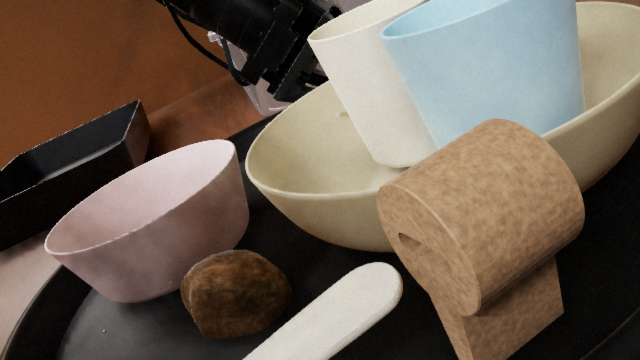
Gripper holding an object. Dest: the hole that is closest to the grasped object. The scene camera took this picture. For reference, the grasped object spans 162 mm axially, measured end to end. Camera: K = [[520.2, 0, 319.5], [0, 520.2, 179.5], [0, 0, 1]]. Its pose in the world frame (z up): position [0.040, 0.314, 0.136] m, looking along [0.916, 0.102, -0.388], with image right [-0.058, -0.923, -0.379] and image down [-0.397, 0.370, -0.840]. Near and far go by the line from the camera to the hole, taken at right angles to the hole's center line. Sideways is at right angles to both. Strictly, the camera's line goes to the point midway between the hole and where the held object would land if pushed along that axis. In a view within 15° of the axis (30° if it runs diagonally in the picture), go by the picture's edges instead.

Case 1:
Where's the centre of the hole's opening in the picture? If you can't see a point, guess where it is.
[422, 250]
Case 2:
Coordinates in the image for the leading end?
[394, 268]
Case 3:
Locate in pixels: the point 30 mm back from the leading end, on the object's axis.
[312, 336]
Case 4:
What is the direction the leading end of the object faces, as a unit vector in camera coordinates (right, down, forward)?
[0.78, -0.58, 0.24]
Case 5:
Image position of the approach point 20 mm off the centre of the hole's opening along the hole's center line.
[364, 291]
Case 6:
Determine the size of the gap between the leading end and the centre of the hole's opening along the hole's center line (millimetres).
6.5 mm
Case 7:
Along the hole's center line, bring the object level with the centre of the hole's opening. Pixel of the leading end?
[411, 255]
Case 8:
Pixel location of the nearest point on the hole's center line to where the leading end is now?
[404, 263]
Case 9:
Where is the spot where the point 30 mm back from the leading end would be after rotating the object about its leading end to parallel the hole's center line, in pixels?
[307, 327]
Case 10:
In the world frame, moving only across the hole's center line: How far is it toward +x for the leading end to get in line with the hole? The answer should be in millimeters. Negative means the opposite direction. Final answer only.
-7.6
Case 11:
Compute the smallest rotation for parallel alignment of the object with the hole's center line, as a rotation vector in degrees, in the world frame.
[5, 2, -1]
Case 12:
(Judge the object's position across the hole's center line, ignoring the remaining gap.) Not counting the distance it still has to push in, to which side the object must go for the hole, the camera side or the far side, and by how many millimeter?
To the camera side, 9.9 mm.
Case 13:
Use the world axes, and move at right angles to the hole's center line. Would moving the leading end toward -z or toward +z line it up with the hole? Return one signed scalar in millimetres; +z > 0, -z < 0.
+5.5
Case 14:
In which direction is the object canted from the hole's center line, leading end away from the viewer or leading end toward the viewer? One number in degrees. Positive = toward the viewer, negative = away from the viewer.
+3.1
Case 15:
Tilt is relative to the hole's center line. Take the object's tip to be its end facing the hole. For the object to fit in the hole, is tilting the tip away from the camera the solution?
Yes
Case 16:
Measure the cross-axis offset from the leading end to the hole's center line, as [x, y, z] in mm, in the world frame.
[-7.6, -3.3, 5.5]
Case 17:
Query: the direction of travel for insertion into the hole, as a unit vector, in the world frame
[0.40, -0.92, 0.00]
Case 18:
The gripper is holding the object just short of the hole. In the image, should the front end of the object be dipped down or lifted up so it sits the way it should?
down
